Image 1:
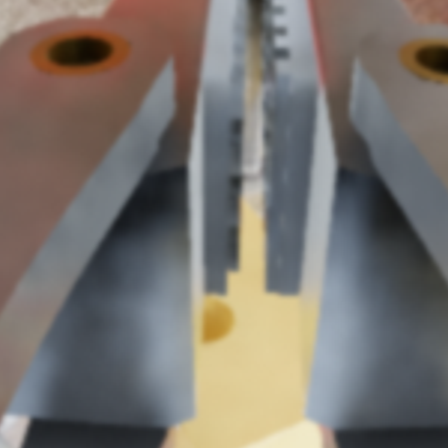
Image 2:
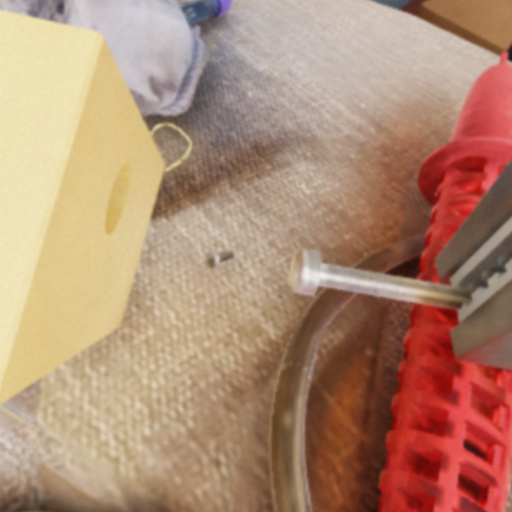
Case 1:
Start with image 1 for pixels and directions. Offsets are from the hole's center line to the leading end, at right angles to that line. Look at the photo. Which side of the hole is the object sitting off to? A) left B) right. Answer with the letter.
B
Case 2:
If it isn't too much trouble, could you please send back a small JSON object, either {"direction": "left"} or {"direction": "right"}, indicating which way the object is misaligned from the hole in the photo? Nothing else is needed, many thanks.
{"direction": "right"}
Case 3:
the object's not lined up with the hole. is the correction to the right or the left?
to the left
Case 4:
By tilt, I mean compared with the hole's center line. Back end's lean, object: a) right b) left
b
